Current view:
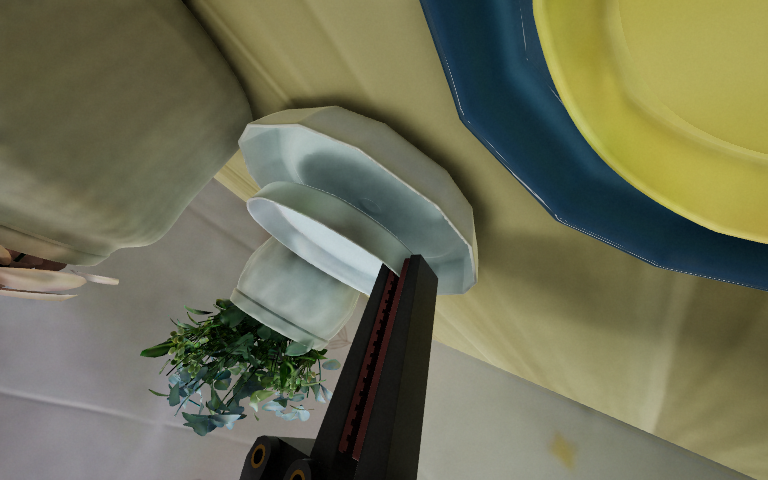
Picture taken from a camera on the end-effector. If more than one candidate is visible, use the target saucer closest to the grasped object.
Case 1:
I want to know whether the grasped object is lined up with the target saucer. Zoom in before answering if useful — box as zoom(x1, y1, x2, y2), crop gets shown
zoom(150, 20, 540, 410)
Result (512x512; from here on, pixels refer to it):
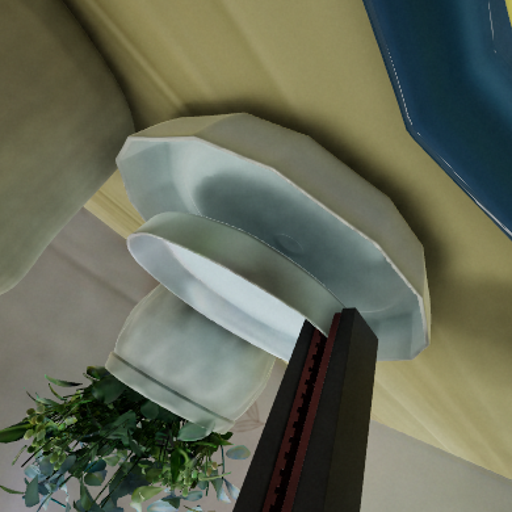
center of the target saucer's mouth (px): [267, 278]
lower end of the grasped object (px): [259, 287]
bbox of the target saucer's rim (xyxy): [120, 140, 425, 360]
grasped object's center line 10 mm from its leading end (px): [248, 305]
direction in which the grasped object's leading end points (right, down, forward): [0.46, -0.81, 0.35]
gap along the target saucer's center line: 1.6 mm
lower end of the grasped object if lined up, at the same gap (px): [265, 281]
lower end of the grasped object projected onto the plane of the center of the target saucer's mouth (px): [261, 285]
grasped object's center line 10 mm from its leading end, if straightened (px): [247, 305]
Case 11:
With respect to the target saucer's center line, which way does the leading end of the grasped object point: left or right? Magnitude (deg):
1° left
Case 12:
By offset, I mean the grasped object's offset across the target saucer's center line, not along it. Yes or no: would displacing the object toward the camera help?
Yes
